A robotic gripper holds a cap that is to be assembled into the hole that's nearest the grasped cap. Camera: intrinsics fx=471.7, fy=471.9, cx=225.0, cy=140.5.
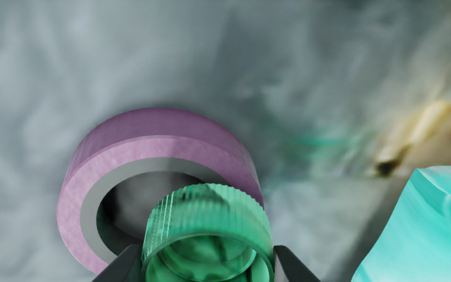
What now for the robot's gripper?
Tilt the cap's rear end 5° to the right, pivoting on its leading end. Shift the cap 11.8 mm to the left. Then slide it straight in.
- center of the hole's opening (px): (163, 223)
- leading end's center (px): (208, 229)
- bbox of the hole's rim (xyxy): [96, 170, 227, 268]
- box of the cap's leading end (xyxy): [147, 180, 269, 271]
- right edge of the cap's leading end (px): (269, 229)
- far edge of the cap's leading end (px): (208, 271)
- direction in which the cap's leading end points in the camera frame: [-0.01, -0.53, 0.85]
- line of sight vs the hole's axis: 43°
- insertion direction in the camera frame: [-0.10, -0.54, 0.83]
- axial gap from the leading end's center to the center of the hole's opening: 2.8 mm
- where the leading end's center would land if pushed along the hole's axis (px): (208, 222)
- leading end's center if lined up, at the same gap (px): (162, 230)
